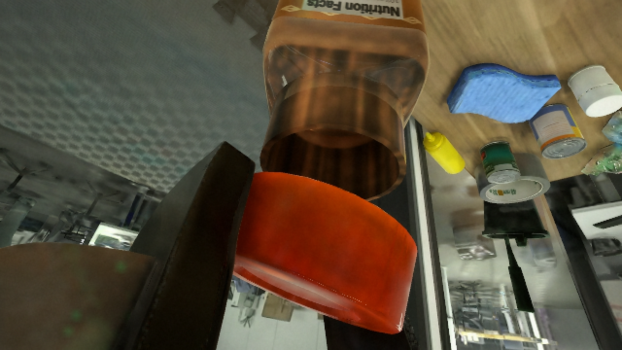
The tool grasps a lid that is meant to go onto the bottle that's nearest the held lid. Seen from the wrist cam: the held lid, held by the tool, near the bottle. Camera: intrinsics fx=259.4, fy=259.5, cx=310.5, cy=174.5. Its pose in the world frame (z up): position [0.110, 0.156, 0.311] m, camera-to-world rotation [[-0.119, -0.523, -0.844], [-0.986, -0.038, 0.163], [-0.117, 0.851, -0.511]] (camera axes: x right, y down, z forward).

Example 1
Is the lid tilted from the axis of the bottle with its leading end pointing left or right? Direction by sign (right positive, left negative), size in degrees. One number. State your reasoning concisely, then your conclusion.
Leading end at (317, 228)
10 mm back along its center line: (302, 269)
If it were straight, that would be at (312, 272)
The difference has a component of 10.6 px left
At about 4.59 px/mm, that's 10.6 / 4.59 = 2.3 mm
Its tail end leans asin(2.3 / 10) = 13° that way, so its leading end points right
Answer: +13
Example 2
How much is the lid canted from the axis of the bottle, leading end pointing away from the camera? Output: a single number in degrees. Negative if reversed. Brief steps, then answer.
If it were straight, the lid would be seen about 71° from end-on
It's seen about 70° from end-on
Its tail end leans 71 - 70 = 1° towards the camera, so its leading end points away from the camera
Answer: +1
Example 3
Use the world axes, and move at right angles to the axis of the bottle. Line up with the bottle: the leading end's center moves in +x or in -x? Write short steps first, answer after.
Move right ≈ 1.7 mm, along [-0.12, -0.99, 0.00]
Move away from the camera ≈ -1.8 mm, along [-0.99, 0.12, 0.00]
x: 1.7 × -0.12 + -1.8 × -0.99 = 1.6 mm
Answer: +x
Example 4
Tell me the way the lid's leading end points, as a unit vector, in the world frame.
[-0.05, -0.23, -0.97]
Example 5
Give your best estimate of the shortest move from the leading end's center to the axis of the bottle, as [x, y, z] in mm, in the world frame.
[1.6, -1.9, 0.0]
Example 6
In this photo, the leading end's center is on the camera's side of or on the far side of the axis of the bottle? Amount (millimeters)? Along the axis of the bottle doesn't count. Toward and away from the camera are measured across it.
1.8 mm to the far side
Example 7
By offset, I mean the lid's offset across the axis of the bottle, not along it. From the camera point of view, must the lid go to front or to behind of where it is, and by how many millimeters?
To front, 1.8 mm
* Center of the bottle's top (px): (329, 173)
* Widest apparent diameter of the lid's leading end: 196 px
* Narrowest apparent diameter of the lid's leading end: 71 px
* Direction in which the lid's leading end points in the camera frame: [0.34, -0.80, 0.50]
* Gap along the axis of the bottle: 14.6 mm
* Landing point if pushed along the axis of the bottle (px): (323, 176)
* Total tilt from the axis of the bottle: 13°
